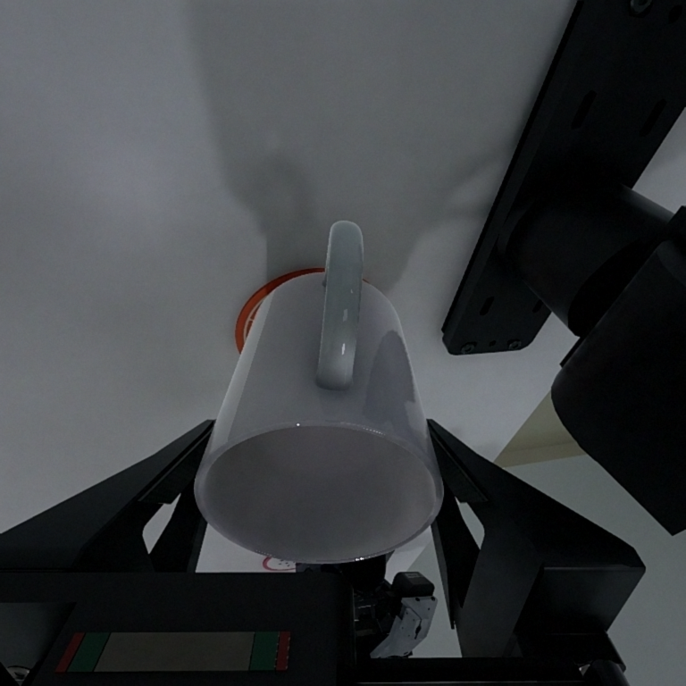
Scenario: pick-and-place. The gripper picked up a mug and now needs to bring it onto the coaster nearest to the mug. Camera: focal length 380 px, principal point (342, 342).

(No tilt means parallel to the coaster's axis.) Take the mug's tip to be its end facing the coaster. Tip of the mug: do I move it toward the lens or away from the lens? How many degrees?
Toward the lens, 11°
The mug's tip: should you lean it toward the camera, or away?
toward
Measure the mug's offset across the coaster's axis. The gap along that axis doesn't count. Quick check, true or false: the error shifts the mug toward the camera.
True
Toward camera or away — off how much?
29.1 mm toward the camera.
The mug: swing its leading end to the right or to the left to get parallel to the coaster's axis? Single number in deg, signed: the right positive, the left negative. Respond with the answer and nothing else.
-11
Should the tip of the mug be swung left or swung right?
It should be swung left.
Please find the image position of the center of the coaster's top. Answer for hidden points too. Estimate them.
(314, 334)
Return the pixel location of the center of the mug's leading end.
(327, 337)
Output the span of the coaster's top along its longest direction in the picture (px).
155 px
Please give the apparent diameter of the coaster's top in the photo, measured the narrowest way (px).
112 px
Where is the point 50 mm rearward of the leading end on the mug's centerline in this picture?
(324, 404)
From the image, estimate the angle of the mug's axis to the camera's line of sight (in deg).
35°
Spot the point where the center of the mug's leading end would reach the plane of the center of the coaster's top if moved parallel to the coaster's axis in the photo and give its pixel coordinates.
(316, 298)
